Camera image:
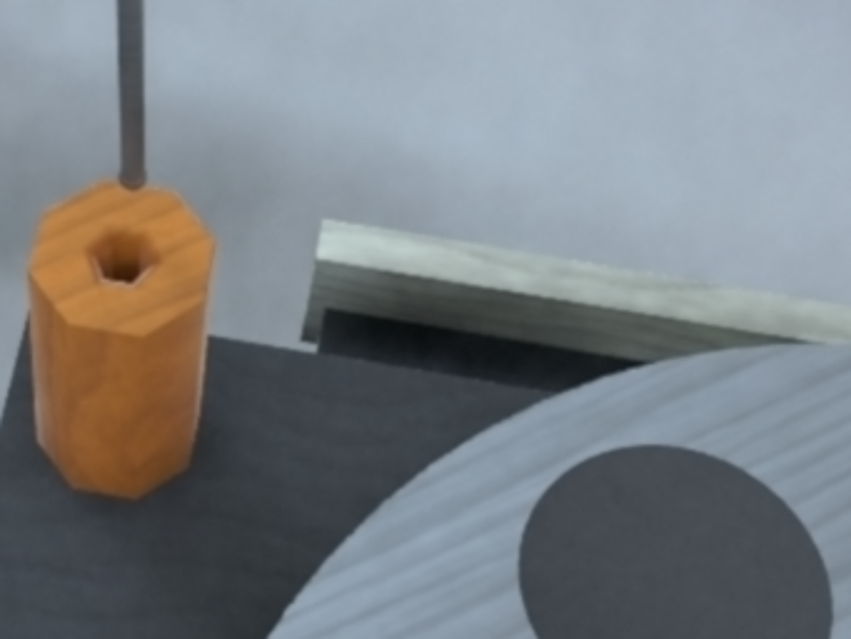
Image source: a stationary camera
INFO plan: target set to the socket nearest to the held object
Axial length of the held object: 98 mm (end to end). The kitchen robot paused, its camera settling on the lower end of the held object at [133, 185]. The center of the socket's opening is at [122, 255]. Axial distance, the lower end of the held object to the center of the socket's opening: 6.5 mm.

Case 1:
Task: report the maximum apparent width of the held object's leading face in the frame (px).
29

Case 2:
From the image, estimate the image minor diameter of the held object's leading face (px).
24

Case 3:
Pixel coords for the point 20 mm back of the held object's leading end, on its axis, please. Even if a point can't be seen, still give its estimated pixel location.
[131, 80]

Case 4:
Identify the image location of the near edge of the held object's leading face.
[132, 197]

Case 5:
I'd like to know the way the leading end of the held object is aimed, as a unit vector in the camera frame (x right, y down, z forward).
[0.00, 0.48, 0.88]

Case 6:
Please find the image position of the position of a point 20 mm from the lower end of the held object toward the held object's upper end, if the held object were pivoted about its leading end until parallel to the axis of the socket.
[136, 78]

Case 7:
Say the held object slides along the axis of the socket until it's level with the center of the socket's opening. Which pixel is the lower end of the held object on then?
[132, 216]

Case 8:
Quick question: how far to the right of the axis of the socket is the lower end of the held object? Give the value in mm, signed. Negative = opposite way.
+1

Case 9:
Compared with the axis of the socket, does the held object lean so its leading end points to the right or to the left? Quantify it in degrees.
2° right

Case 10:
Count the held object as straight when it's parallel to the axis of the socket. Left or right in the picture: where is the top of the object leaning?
Left

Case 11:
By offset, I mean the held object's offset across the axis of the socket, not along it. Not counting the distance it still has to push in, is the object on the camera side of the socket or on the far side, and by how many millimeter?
On the far side, 6 mm.

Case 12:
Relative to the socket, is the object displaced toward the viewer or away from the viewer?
Away from the viewer

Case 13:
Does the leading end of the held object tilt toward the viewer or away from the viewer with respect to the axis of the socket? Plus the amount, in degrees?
1° away
